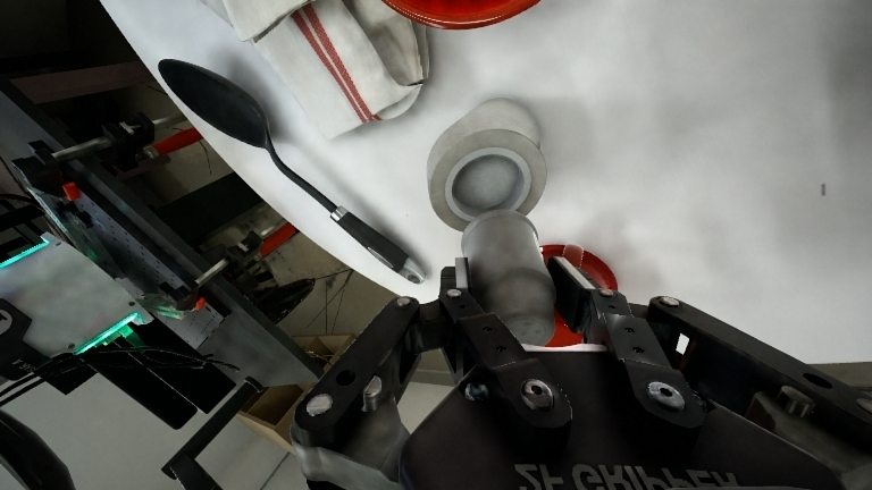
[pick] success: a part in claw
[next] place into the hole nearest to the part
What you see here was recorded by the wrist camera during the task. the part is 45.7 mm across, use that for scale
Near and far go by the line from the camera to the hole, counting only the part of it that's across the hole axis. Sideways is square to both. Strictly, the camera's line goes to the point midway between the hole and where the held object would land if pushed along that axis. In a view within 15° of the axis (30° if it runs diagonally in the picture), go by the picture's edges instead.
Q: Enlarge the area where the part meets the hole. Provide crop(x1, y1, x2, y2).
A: crop(330, 50, 640, 360)
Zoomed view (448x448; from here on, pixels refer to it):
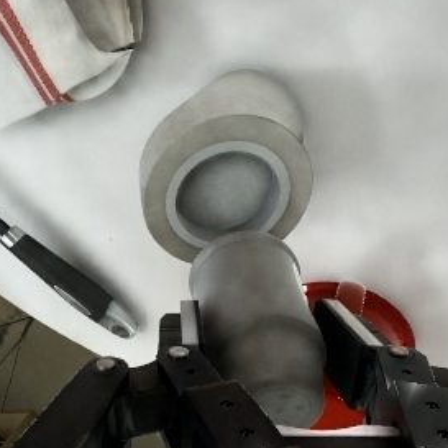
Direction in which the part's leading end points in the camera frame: [0.04, -0.55, 0.83]
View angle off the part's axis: 34°

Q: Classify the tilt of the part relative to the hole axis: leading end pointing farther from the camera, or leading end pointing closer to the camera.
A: Farther
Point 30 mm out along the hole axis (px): (243, 240)

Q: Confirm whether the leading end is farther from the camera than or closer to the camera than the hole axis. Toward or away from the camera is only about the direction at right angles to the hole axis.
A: Farther

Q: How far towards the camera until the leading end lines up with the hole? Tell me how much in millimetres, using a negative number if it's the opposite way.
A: 18.9
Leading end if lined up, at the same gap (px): (243, 239)

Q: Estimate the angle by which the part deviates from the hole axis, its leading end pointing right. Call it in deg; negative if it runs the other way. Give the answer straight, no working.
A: 3

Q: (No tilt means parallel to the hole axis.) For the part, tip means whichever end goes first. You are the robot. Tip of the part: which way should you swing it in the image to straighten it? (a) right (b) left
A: b
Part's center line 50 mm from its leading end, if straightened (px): (278, 373)
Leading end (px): (243, 277)
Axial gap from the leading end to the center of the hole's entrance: 29.8 mm
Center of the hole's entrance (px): (227, 200)
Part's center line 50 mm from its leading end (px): (263, 360)
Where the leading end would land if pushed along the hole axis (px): (228, 236)
